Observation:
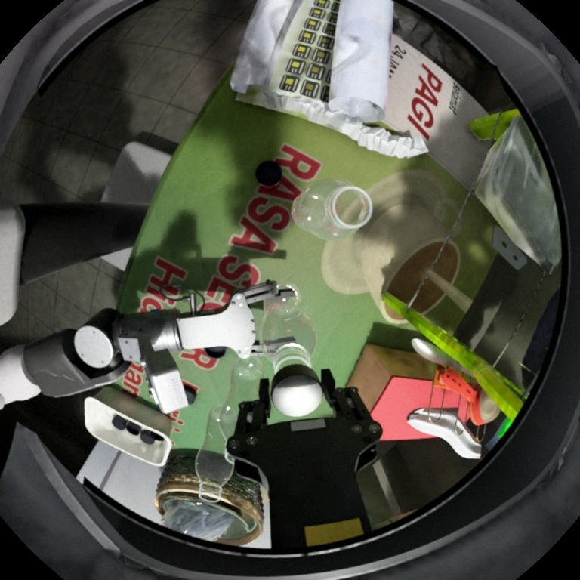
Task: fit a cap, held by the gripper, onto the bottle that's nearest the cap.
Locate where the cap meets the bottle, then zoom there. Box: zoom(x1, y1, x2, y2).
zoom(250, 330, 350, 430)
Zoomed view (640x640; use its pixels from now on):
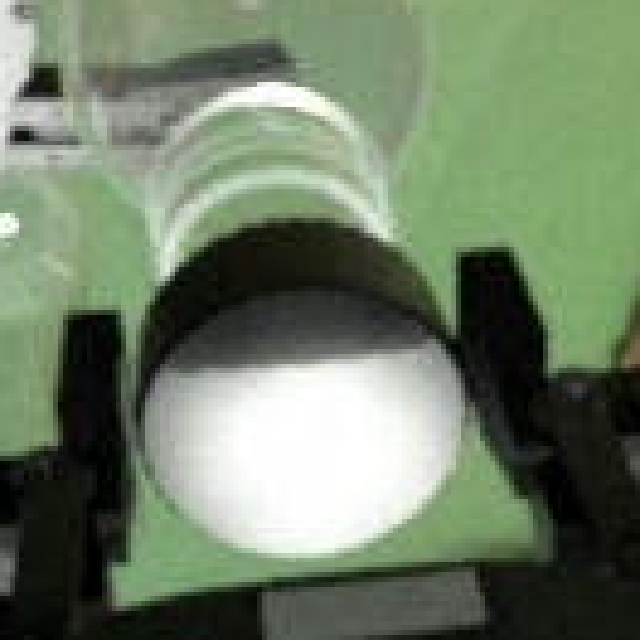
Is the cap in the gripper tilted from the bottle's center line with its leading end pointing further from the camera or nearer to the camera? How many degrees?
8 deg further
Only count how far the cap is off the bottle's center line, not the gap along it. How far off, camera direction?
2 mm too close to the camera.
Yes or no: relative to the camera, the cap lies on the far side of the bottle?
No
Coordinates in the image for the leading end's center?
(292, 356)
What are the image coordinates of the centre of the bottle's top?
(277, 272)
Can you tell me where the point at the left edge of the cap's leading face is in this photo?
(137, 378)
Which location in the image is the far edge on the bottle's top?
(291, 363)
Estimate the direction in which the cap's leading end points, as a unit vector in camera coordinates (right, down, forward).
[-0.06, -0.14, 0.99]
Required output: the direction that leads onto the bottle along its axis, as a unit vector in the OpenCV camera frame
[-0.07, -0.28, 0.96]
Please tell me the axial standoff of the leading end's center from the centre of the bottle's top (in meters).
0.021
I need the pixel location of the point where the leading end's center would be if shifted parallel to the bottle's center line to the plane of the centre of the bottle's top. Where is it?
(278, 262)
